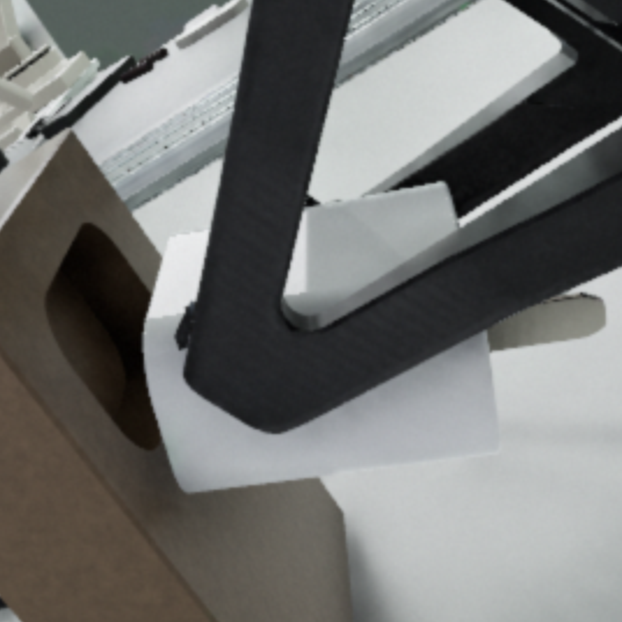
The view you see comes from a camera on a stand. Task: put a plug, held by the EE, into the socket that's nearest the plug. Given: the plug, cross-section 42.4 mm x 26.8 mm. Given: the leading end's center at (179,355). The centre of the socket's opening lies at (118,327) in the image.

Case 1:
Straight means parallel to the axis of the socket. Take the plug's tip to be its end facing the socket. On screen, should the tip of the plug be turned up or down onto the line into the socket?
down
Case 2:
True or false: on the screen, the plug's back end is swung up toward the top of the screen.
False
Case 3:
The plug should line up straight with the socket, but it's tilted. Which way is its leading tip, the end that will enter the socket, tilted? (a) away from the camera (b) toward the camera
b
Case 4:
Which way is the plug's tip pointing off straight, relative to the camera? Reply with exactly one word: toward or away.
toward
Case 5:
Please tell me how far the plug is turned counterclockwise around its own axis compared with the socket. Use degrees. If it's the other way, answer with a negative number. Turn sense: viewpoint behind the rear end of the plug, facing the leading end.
+3.8
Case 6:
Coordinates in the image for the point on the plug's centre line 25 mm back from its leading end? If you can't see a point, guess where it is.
(348,328)
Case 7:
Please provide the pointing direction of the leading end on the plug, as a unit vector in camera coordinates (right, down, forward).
[-0.96, 0.16, 0.23]
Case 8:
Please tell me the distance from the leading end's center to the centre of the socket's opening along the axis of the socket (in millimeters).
6.5
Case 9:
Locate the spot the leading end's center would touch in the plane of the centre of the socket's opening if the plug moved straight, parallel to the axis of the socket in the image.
(144,375)
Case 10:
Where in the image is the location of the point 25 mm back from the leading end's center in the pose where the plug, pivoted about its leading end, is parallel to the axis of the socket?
(326,272)
